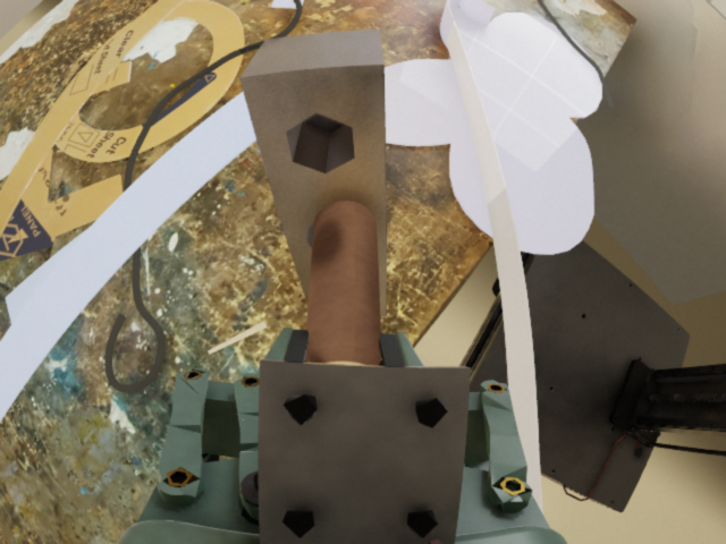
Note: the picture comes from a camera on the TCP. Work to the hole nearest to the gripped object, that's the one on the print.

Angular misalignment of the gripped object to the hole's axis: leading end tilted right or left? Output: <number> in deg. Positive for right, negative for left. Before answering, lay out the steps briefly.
Leading end at (345, 219)
50 mm back along its center line: (344, 295)
If it were straight, that would be at (342, 293)
The difference has a component of 2.1 px right
At about 2.06 px/mm, that's 2.1 / 2.06 = 1.0 mm
Its rear end leans asin(1.0 / 50) = 1° that way, so its leading end points left
Answer: -1
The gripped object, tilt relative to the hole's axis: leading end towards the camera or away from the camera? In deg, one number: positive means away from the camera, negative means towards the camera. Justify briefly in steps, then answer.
If it were straight, the gripped object would be seen about 46° from end-on
It's seen about 47° from end-on
Its rear end leans 47 - 46 = 1° away from the camera, so its leading end points towards the camera
Answer: -1
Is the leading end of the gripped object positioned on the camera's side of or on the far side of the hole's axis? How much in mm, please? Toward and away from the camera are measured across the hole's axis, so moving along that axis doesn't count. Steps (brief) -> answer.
Leading end at (345, 219), hole at (335, 238)
Gap along the axis ≈ 5.0 mm
Pushed straight in, it lands at (345, 213)
Its miss has a component of 25.7 px towards the camera
Scale that way ≈ 1.14 px/mm
Offset = 25.7 / 1.14 = 22.5 mm
Answer: 22.5 mm to the camera's side
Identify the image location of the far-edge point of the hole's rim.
(335, 256)
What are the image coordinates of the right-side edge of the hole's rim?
(365, 240)
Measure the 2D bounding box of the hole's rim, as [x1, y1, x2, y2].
[306, 217, 365, 256]
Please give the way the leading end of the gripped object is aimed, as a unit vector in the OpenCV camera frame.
[-0.01, -0.82, 0.57]
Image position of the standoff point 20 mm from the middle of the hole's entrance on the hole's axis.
(334, 264)
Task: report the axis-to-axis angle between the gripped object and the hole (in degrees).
2
